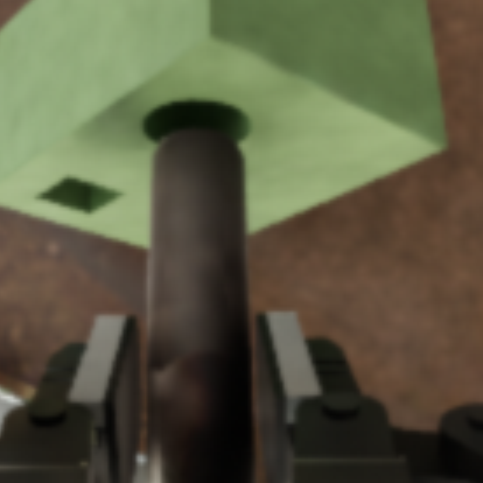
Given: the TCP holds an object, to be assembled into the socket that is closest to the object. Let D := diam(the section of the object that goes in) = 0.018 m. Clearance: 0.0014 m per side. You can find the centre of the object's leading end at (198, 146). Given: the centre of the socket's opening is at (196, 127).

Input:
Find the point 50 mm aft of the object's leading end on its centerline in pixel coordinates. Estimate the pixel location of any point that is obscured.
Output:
(199, 404)
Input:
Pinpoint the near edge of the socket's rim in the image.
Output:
(196, 99)
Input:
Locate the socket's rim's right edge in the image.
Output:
(252, 127)
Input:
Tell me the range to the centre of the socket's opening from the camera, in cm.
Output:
17.2 cm
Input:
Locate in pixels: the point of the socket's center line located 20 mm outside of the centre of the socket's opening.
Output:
(196, 224)
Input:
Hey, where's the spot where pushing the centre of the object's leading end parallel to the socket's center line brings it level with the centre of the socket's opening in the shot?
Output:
(198, 135)
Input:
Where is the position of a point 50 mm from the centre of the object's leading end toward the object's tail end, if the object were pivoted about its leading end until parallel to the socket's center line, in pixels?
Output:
(197, 405)
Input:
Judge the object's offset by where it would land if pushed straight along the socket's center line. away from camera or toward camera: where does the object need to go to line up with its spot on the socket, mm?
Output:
toward camera, 3 mm
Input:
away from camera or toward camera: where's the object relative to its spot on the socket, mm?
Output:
away from camera, 3 mm
